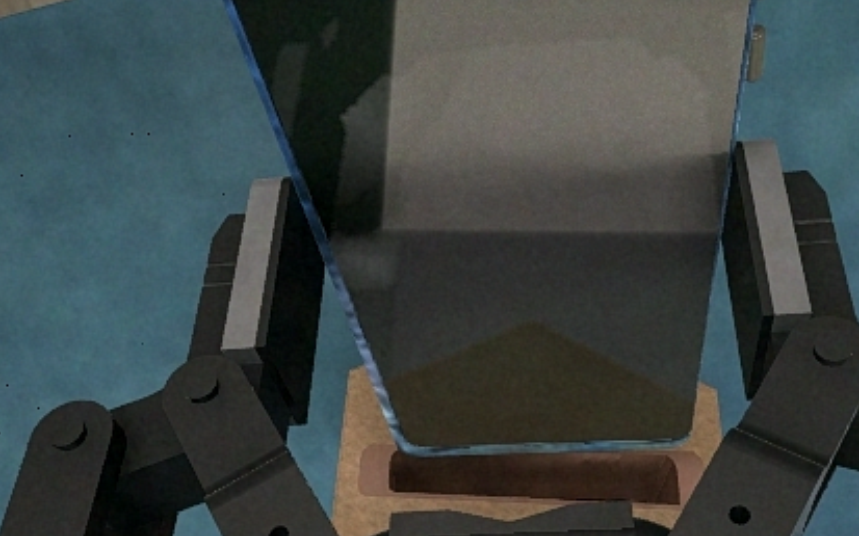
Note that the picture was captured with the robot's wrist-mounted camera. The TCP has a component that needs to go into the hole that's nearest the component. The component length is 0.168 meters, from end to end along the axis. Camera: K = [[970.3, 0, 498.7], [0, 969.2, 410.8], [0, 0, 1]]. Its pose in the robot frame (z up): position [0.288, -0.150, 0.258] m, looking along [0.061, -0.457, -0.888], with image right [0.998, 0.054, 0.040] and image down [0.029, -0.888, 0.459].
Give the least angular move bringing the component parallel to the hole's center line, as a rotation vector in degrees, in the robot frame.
[0, 5, -8]
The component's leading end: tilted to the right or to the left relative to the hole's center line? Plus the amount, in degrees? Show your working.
Leading end at [542, 439]
50 mm back along its center line: [527, 318]
If it were straight, that would be at [567, 317]
The difference has a component of 38.9 px to the left
At about 4.93 px/mm, that's 38.9 / 4.93 = 7.9 mm
Its back end leans asin(7.9 / 50) = 9° that way, so its leading end points to the right
Answer: 9° right
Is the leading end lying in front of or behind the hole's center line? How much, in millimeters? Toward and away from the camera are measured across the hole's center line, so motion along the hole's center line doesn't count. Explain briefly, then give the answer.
Leading end at [542, 439], hole at [534, 473]
Gap along the axis ≈ 18.9 mm
Pushed straight in, it lands at [534, 475]
Its miss has a component of 2.1 px toward the viewer
Scale that way ≈ 3.34 px/mm
Offset = 2.1 / 3.34 = 0.6 mm
Answer: 0.6 mm in front
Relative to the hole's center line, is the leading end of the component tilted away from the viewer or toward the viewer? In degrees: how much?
2° away
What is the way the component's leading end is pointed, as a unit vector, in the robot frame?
[0.16, -0.84, -0.51]
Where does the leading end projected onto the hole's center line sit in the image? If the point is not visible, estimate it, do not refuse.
[542, 437]
